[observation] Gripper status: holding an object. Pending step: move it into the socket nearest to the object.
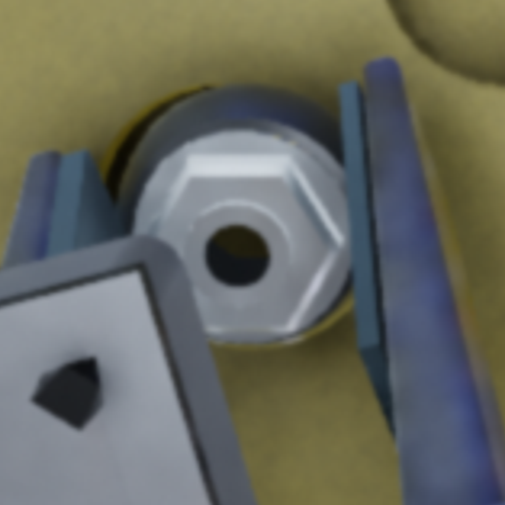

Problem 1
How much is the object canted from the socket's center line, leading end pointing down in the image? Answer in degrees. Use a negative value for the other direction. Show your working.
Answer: Leading end at [252, 210]
10 mm back along its center line: [242, 240]
If it were straight, that would be at [245, 214]
The difference has a component of 25.4 px down in the image
At about 9.38 px/mm, that's 25.4 / 9.38 = 2.7 mm
Its tail end leans asin(2.7 / 10) = 16° that way, so its leading end points up in the image
Answer: -16
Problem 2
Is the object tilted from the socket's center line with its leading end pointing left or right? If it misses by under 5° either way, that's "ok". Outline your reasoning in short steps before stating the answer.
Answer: Leading end at [252, 210]
10 mm back along its center line: [242, 240]
If it were straight, that would be at [245, 214]
The difference has a component of 2.7 px left
At about 9.26 px/mm, that's 2.7 / 9.26 = 0.3 mm
Its tail end leans asin(0.3 / 10) = 2° that way, so its leading end points right
Answer: ok
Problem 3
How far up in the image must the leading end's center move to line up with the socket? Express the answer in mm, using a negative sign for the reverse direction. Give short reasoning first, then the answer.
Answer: Leading end at [252, 210], socket at [218, 213]
Gap along the axis ≈ 10.5 mm
Pushed straight in, it lands at [259, 205]
Its miss has a component of 8.2 px up in the image
Scale that way ≈ 8.52 px/mm
Offset = 8.2 / 8.52 = 1.0 mm
Answer: -1.0
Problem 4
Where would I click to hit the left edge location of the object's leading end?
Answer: [122, 208]
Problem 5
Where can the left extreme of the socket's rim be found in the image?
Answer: [89, 213]
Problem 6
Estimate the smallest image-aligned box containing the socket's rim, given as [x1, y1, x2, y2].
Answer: [90, 85, 346, 344]
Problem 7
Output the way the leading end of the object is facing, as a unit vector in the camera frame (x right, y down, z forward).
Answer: [0.08, -0.18, 0.98]
